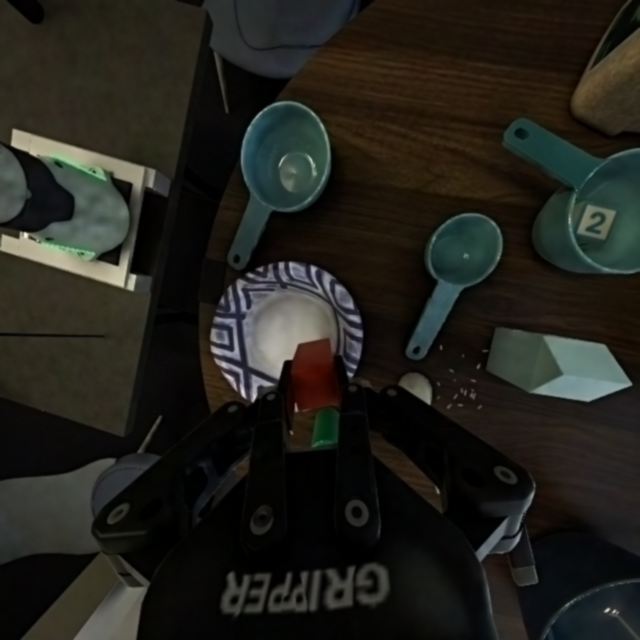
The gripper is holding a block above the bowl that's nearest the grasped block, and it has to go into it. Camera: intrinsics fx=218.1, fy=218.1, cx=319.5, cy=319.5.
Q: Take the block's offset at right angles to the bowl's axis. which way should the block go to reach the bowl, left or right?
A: left

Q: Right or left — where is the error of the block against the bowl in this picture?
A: Right

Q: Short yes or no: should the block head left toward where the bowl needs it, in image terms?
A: Yes

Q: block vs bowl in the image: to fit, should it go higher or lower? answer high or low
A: high

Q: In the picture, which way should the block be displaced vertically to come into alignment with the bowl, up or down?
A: Up

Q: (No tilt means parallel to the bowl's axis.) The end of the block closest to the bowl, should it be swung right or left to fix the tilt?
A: It should be swung right.

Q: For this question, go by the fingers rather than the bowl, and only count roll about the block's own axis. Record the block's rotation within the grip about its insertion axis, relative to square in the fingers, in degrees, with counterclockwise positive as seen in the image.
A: +7°

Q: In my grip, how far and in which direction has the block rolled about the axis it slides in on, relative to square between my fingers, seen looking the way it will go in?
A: 7° counterclockwise

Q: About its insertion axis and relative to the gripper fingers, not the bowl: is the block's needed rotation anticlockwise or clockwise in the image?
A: clockwise

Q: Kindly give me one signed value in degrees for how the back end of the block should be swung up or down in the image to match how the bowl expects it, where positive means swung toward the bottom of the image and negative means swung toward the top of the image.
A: -5°
